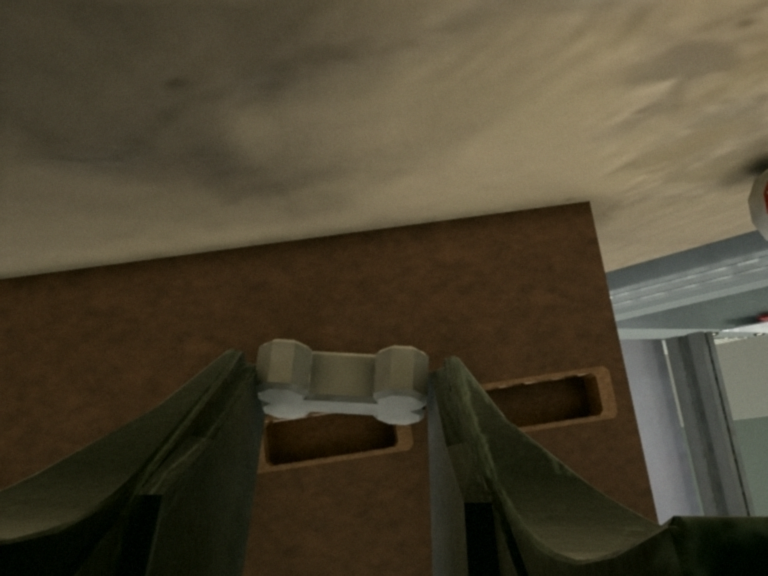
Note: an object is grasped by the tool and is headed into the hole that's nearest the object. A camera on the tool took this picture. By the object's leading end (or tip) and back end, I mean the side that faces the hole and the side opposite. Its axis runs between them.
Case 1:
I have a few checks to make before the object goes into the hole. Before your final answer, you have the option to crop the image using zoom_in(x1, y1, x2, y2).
zoom_in(200, 276, 500, 576)
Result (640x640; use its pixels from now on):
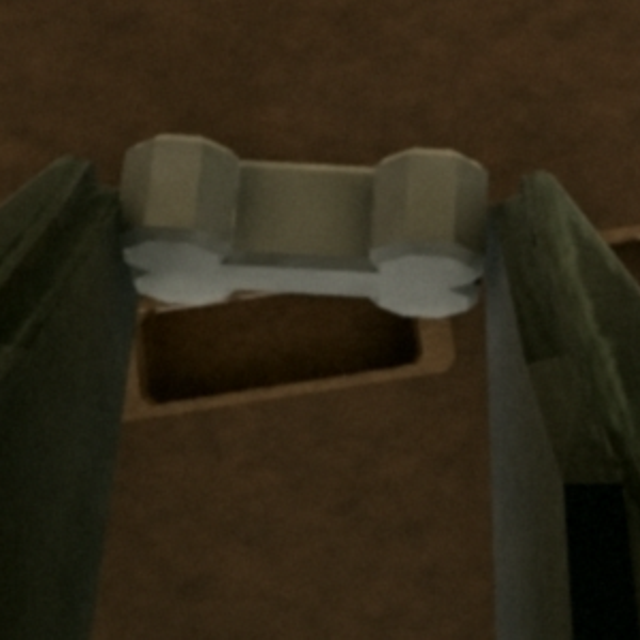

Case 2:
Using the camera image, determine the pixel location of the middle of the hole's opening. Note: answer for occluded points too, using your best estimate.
[277, 338]

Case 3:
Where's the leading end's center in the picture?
[307, 263]

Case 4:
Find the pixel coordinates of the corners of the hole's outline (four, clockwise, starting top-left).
[130, 312], [410, 270], [424, 363], [141, 407]

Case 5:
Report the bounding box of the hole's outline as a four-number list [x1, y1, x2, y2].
[130, 270, 424, 407]

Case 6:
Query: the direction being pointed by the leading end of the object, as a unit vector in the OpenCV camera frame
[-0.02, 0.49, 0.87]

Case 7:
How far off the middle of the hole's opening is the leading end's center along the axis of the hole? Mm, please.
Unclear from nearly end-on: about 32 to 52 mm. A look from the side would settle it.

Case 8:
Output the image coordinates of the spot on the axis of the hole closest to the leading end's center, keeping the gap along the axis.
[269, 332]

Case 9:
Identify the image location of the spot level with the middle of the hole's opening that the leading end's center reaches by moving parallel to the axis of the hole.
[308, 281]

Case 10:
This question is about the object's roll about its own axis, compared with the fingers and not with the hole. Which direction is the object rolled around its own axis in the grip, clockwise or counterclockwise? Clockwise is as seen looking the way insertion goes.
clockwise

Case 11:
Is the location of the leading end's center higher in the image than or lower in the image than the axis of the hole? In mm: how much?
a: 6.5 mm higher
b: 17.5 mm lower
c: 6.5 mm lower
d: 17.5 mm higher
a

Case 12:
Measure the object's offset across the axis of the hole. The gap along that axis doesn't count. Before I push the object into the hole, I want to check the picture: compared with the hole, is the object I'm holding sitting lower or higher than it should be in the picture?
higher

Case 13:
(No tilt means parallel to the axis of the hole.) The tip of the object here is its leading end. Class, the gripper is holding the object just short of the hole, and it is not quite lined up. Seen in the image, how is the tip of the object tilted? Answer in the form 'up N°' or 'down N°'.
down 18°

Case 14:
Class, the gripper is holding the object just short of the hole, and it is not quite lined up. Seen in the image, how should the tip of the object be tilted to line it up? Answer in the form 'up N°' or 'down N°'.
up 18°

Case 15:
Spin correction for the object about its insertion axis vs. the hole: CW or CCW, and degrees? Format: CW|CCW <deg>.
CCW 12

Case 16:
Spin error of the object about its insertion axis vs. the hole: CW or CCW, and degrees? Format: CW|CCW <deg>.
CW 12

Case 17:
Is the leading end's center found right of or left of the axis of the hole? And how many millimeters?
right, 3.5 mm

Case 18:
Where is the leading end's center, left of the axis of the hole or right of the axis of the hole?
right

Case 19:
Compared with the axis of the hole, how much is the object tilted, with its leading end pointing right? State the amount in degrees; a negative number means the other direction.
1

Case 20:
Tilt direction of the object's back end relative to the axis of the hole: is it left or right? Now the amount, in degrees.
left, 1 deg
